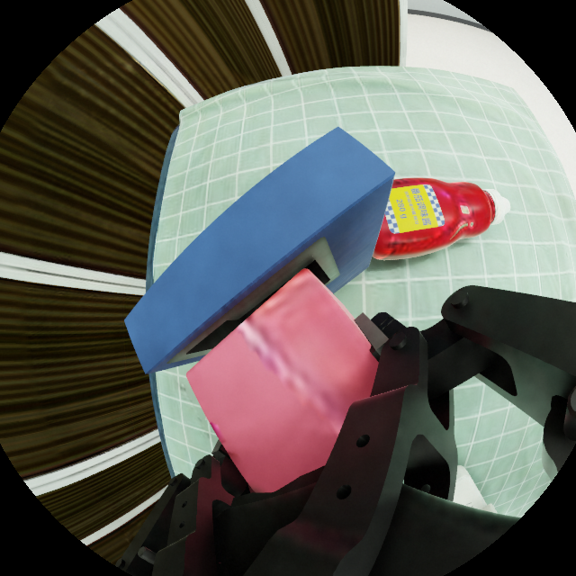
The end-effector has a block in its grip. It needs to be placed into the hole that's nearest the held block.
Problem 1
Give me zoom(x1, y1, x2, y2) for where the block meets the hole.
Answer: zoom(40, 200, 340, 500)
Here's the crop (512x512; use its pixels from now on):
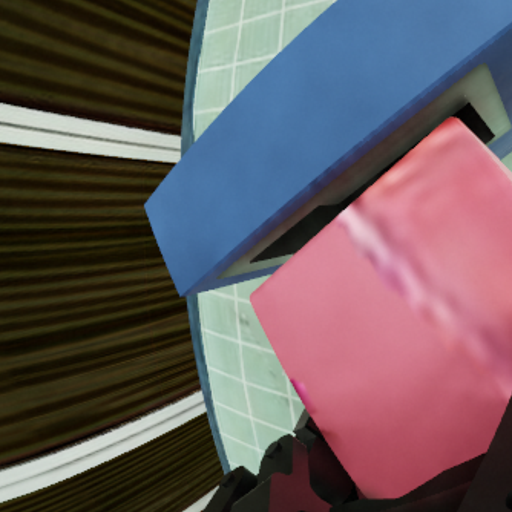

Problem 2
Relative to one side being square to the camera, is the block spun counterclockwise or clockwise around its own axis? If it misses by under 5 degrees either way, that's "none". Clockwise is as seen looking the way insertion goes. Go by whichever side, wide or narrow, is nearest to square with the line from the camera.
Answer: Counterclockwise

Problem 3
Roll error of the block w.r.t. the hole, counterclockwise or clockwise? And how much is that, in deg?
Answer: Counterclockwise, 0.4 degrees

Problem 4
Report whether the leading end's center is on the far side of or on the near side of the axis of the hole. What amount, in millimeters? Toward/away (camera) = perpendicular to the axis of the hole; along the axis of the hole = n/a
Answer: Hard to tell from this view: somewhere between 7.0 mm to the near side and 3.0 mm to the far side. A closer look or another angle would help.

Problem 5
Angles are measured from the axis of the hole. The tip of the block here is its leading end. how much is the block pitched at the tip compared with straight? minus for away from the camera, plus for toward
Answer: -11.0°

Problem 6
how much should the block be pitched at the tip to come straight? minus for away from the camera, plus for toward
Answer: +11.0°
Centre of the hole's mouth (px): (392, 190)
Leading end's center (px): (399, 227)
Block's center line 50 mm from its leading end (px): (496, 364)
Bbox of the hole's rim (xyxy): [246, 92, 495, 264]
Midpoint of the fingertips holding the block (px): (455, 307)
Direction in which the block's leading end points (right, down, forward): [-0.55, -0.72, 0.42]
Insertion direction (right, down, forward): [-0.56, -0.79, 0.25]
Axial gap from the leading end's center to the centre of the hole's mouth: 11.5 mm
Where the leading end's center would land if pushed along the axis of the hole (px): (379, 195)
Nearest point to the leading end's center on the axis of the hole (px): (412, 220)
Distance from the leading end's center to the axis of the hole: 5.9 mm
